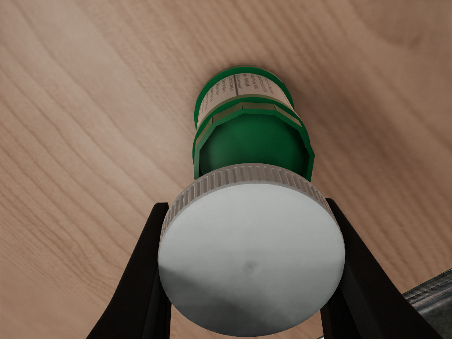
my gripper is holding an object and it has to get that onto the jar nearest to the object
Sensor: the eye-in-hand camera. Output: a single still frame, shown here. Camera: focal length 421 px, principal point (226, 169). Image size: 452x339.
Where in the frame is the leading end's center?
(248, 243)
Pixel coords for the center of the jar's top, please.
(253, 166)
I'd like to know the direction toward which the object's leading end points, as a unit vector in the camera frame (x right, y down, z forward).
[-0.04, -0.41, 0.91]
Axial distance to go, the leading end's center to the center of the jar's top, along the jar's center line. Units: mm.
28.1 mm
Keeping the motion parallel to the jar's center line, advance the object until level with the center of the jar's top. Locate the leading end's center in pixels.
(242, 188)
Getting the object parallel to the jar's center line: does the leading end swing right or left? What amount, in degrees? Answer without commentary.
right, 1.2°
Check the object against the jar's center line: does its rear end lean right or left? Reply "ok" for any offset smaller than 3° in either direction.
ok
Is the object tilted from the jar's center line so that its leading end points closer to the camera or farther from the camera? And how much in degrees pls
farther, 0.6°
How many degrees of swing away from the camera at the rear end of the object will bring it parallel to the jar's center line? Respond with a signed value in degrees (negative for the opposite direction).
0.6
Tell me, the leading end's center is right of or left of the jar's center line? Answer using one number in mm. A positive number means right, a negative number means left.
-4.2
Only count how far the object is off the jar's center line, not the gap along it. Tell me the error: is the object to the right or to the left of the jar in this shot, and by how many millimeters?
To the left, 4.2 millimeters
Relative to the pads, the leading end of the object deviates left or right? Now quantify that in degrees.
0.0°
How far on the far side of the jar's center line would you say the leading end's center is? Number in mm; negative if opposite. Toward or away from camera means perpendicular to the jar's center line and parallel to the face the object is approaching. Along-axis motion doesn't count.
6.3
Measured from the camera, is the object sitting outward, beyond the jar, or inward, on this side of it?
Outward
